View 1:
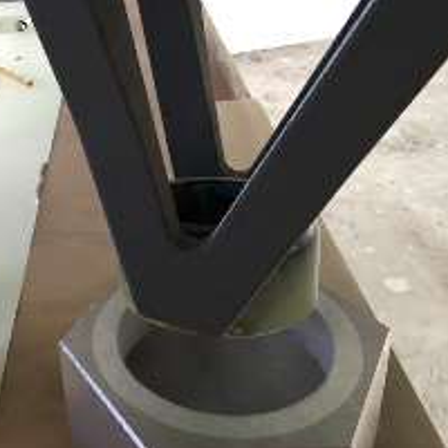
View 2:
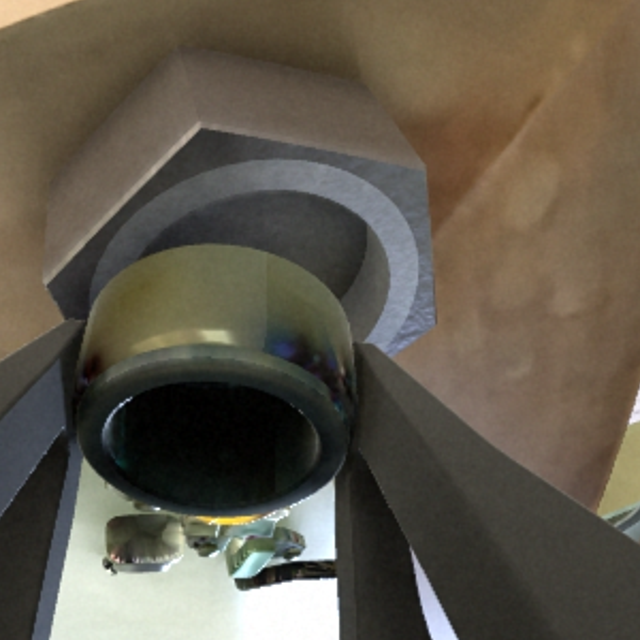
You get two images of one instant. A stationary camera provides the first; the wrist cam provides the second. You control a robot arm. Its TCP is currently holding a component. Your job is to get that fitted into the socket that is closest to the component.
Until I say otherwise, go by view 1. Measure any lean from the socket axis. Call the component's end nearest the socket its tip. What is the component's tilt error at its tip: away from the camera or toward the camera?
The tip is off by 11° toward the camera.
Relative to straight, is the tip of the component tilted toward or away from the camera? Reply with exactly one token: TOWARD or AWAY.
TOWARD
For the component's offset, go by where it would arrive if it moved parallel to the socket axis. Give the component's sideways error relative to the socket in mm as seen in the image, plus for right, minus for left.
-1 mm
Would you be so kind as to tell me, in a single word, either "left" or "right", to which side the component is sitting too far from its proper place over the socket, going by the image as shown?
left
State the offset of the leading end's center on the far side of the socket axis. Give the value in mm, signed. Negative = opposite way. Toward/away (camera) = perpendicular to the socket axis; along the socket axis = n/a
6
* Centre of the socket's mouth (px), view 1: [222, 334]
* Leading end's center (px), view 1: [215, 292]
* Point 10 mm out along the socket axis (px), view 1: [222, 288]
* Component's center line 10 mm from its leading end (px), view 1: [215, 242]
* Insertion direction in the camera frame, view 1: [0.09, 0.89, 0.44]
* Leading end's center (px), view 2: [218, 343]
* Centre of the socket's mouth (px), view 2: [258, 306]
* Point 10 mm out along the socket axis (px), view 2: [273, 358]
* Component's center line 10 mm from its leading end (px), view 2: [214, 401]
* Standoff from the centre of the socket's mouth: 4 mm
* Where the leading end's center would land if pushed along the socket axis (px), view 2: [214, 321]
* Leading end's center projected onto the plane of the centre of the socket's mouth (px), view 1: [215, 311]
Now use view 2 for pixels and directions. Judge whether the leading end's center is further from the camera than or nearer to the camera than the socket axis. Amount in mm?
1 mm further
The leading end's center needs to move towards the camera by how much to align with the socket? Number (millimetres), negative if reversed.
1
